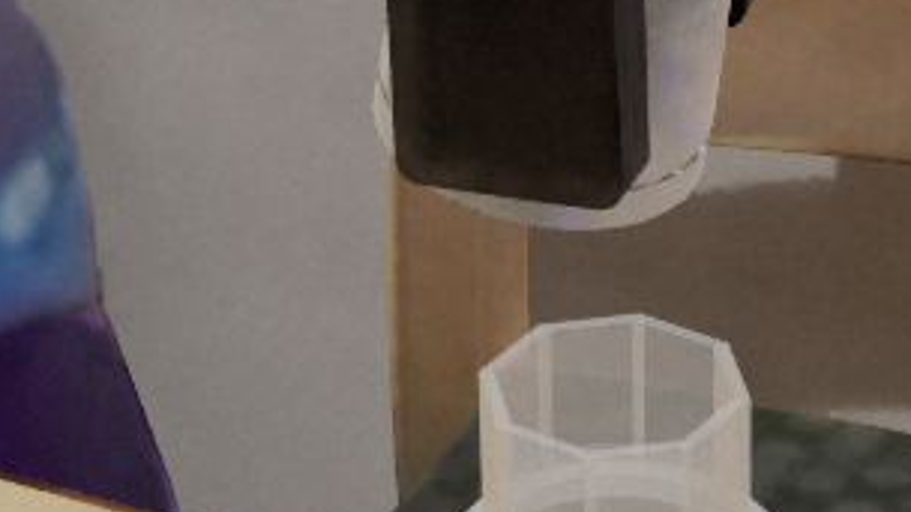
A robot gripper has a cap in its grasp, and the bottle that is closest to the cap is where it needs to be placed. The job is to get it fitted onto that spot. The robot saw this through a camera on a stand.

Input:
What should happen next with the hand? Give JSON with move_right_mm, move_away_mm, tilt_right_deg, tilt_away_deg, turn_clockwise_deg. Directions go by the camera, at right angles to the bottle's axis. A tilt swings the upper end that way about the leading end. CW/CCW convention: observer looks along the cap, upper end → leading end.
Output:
{"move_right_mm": 6.6, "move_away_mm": -2.3, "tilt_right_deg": -11, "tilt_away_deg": 3, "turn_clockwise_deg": 0}
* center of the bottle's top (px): (613, 385)
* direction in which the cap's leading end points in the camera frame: [-0.13, 0.81, 0.58]
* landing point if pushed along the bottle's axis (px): (543, 373)
